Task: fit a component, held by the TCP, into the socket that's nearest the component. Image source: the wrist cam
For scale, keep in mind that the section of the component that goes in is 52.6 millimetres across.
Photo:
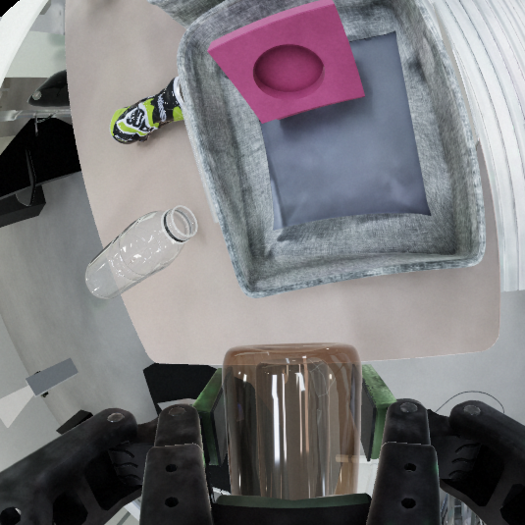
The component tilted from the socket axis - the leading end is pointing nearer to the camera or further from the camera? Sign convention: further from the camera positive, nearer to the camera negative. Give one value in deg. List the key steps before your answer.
If it were straight, the component would be seen about 85° from end-on
It's seen about 91° from end-on
Its rear end leans 91 - 85 = 6° further from the camera, so its leading end points nearer to the camera
Answer: -6
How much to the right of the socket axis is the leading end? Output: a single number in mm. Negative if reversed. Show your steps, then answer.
Leading end at (291, 344), socket at (289, 73)
Gap along the axis ≈ 197.7 mm
Pushed straight in, it lands at (284, 62)
Its miss has a component of 4.4 px to the left
Scale that way ≈ 1.35 px/mm
Offset = 4.4 / 1.35 = 3.3 mm
Answer: -3.3
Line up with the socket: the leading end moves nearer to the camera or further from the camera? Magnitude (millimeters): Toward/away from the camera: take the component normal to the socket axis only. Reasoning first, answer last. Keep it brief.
Leading end at (291, 344), socket at (289, 73)
Gap along the axis ≈ 197.7 mm
Pushed straight in, it lands at (284, 62)
Its miss has a component of 11.4 px nearer to the camera
Scale that way ≈ 1.05 px/mm
Offset = 11.4 / 1.05 = 10.9 mm
Answer: further, 10.9 mm
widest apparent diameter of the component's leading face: 126 px
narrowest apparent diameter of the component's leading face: 4 px
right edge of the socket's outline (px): (324, 73)
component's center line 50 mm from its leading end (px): (294, 466)
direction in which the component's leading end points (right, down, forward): [-0.03, -0.99, 0.10]
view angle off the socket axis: 29 degrees
